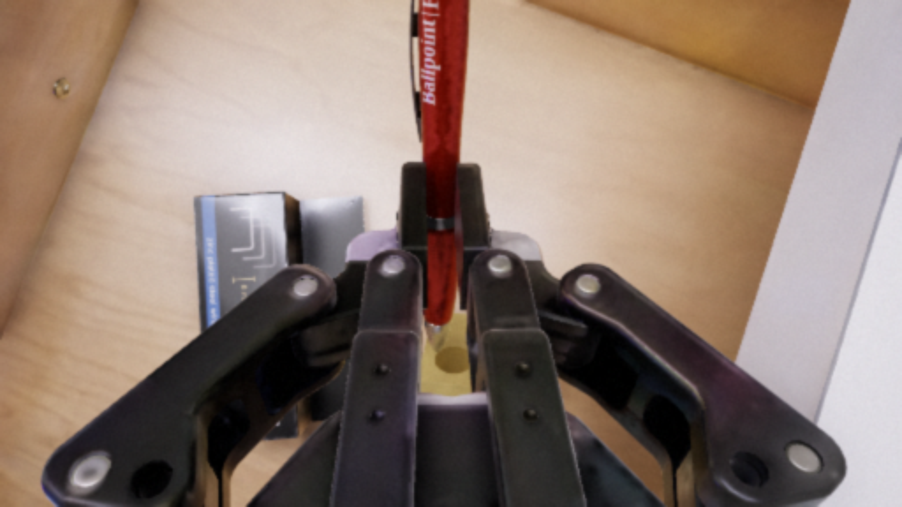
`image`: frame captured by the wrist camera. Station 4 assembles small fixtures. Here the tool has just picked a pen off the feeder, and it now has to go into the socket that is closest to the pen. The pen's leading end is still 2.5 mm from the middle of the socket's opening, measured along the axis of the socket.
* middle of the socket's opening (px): x=453, y=359
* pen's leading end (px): x=437, y=348
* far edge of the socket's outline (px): x=453, y=346
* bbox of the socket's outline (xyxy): [434, 346, 472, 373]
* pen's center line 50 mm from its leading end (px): x=439, y=227
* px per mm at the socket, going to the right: 2.9
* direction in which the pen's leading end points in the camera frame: [-0.03, 0.83, 0.56]
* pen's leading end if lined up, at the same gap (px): x=453, y=354
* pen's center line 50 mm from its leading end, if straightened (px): x=437, y=224
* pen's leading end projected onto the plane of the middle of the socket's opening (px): x=437, y=354
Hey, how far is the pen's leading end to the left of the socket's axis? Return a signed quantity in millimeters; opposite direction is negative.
5.7
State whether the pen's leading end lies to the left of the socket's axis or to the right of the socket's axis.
left
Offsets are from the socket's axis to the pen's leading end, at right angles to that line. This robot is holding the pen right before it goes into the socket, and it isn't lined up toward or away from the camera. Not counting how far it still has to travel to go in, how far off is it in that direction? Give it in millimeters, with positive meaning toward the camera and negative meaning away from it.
-2.7 mm
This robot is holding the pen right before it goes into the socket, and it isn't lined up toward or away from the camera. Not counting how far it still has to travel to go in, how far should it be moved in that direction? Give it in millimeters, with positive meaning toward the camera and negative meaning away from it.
+2.7 mm
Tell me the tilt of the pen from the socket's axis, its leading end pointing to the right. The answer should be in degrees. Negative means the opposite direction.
-0.7
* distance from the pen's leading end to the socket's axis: 6.4 mm
